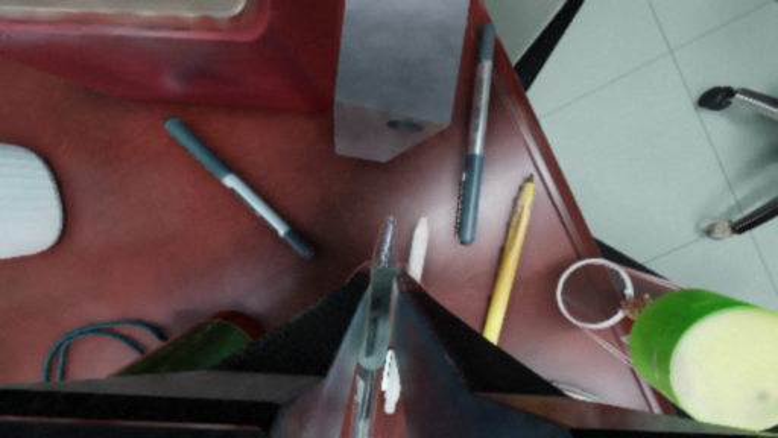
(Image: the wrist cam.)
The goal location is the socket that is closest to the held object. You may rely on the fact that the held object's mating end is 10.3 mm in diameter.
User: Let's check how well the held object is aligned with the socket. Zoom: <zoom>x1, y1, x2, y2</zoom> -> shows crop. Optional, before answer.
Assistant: <zoom>250, 80, 560, 390</zoom>
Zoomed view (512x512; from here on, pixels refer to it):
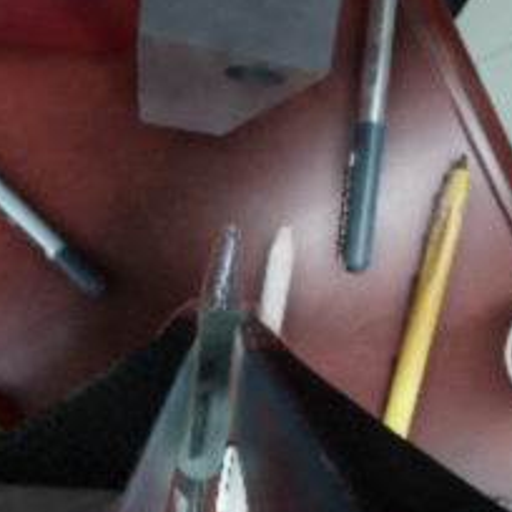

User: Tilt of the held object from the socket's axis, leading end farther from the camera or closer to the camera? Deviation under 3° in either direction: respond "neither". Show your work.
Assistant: If it were straight, the held object would be seen about 94° from end-on
It's seen about 100° from end-on
Its back end leans 100 - 94 = 6° farther from the camera, so its leading end points closer to the camera
Answer: closer
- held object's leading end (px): (231, 224)
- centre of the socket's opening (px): (254, 76)
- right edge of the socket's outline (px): (285, 80)
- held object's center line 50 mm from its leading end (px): (202, 441)
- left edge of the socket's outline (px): (223, 72)
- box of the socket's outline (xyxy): [223, 65, 285, 85]
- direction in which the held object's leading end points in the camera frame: [0.13, -0.97, -0.19]
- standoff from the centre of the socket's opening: 29.2 mm
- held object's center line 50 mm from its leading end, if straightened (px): (198, 458)
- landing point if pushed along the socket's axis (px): (252, 76)
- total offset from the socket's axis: 0.3 mm
